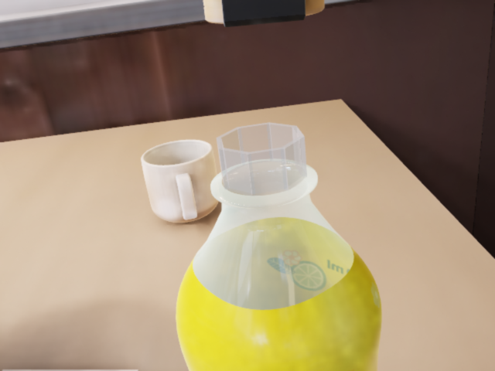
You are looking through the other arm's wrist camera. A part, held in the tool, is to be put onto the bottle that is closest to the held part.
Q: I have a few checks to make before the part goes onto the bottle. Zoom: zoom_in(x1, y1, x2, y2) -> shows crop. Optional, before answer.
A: zoom_in(190, 0, 400, 210)
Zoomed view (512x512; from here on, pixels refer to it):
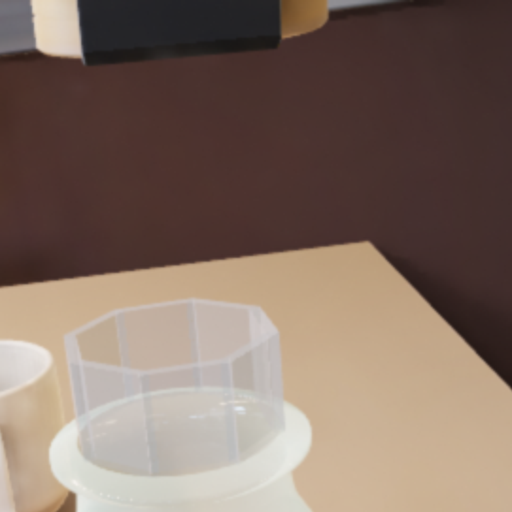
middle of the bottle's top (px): (168, 333)
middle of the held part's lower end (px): (181, 36)
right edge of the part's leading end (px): (326, 21)
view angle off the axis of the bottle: 71°
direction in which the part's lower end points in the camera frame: [0.09, 0.90, 0.42]
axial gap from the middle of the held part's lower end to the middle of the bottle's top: 32.6 mm
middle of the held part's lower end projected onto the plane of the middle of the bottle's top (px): (207, 319)
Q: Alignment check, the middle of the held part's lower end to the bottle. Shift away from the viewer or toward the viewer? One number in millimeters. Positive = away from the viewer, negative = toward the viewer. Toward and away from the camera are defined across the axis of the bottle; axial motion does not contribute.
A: -3.8
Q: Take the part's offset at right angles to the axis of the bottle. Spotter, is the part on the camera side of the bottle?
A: No
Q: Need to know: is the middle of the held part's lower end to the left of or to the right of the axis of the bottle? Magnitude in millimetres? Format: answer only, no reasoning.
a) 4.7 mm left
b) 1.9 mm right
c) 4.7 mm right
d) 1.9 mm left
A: c
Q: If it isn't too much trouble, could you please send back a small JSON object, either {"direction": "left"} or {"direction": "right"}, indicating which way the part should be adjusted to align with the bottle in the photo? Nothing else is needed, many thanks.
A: {"direction": "left"}
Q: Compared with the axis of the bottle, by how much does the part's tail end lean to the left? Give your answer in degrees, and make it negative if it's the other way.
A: -1
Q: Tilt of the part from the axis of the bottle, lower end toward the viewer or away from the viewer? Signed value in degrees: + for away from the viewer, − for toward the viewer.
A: 0
